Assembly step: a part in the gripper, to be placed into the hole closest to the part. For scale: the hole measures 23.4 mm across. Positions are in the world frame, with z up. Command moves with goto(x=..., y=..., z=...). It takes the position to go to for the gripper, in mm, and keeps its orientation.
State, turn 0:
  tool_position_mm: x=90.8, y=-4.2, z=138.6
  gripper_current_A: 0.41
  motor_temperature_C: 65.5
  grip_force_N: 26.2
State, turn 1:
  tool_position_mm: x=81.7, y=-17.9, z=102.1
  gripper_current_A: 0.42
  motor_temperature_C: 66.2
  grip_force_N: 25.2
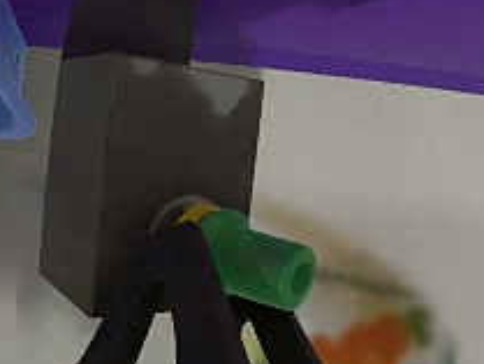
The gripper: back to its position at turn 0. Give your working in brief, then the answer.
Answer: Now at x=81.7, y=-17.9, z=102.1
Move by x=9.1, y=13.7, z=36.5
x: 81.7 + 9.1 = 90.8
y: -17.9 + 13.7 = -4.2
z: 102.1 + 36.5 = 138.6
Answer: goto(x=90.8, y=-4.2, z=138.6)

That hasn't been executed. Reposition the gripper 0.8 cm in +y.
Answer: goto(x=81.7, y=-9.9, z=102.1)
